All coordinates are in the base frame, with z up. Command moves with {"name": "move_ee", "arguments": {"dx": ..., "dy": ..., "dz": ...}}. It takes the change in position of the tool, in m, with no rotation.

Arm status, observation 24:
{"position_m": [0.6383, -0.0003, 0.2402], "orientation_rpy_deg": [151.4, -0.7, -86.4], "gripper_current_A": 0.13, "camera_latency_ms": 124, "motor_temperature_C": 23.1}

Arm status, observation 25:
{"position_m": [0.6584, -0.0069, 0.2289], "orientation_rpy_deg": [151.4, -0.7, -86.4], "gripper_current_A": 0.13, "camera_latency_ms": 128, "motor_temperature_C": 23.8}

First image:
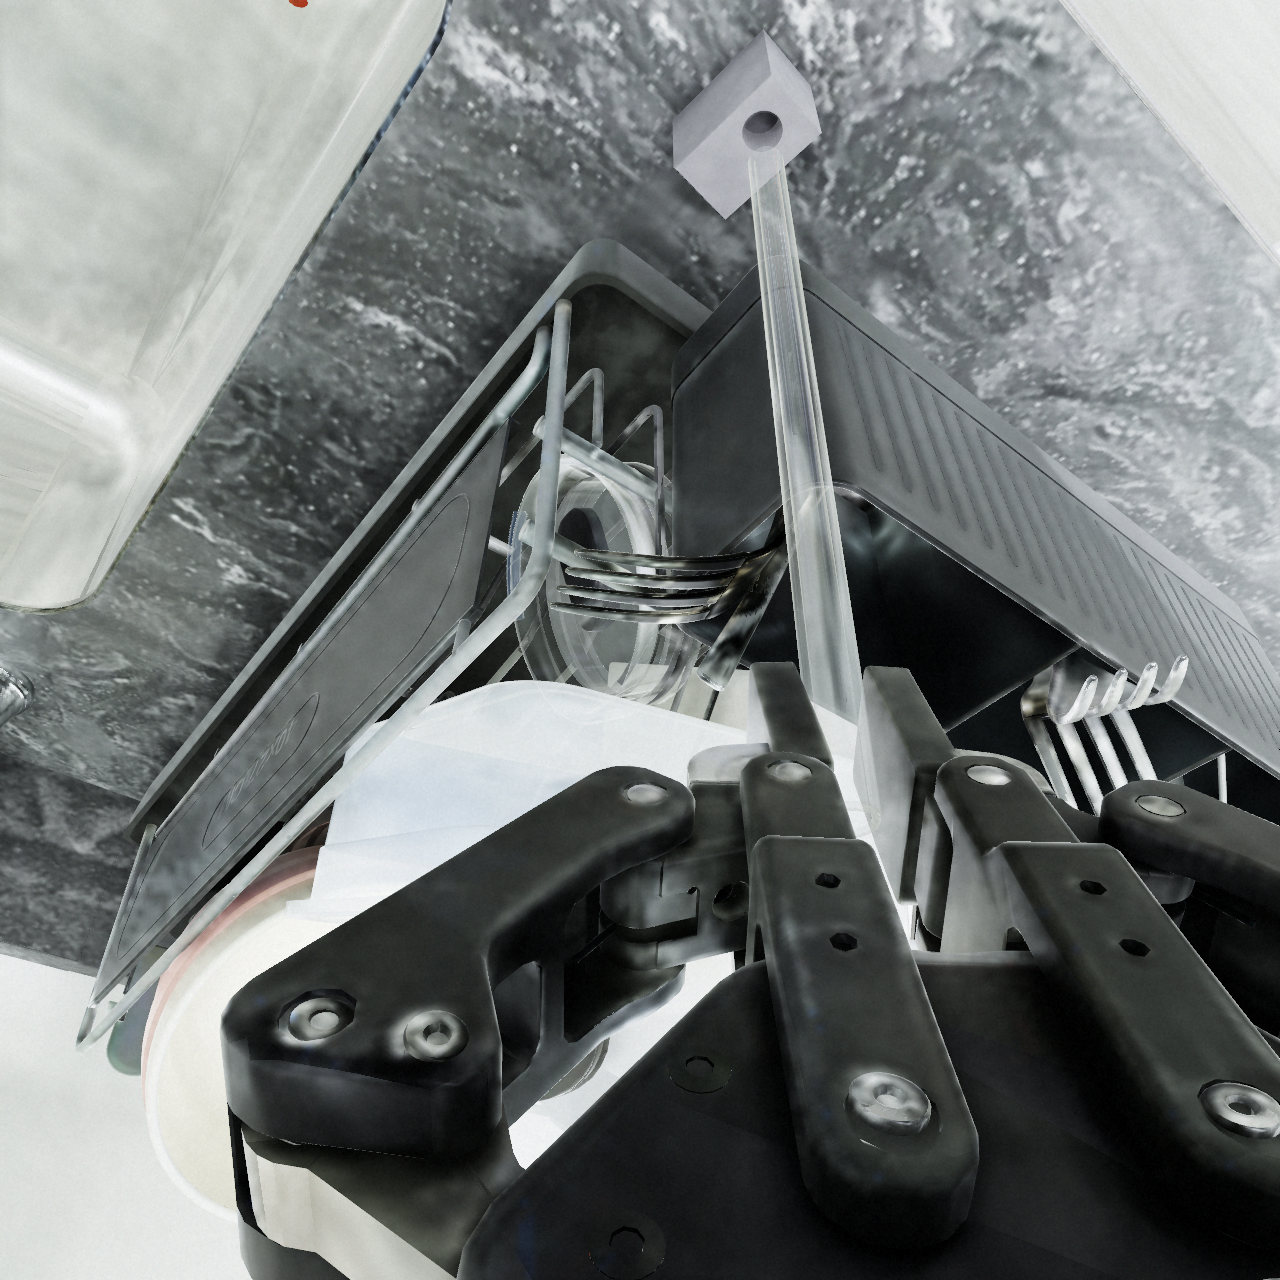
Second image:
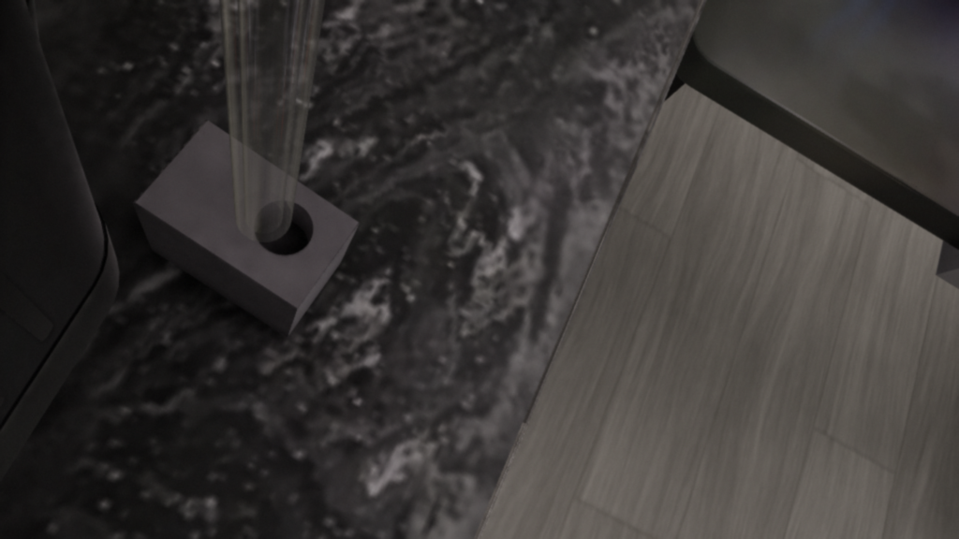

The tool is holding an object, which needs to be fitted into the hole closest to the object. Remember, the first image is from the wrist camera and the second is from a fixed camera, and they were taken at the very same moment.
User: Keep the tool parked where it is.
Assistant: {"name": "move_ee", "arguments": {"dx": 0.0000, "dy": 0.0000, "dz": 0.0000}}
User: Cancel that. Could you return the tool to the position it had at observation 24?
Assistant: {"name": "move_ee", "arguments": {"dx": -0.0201, "dy": 0.0066, "dz": 0.0113}}
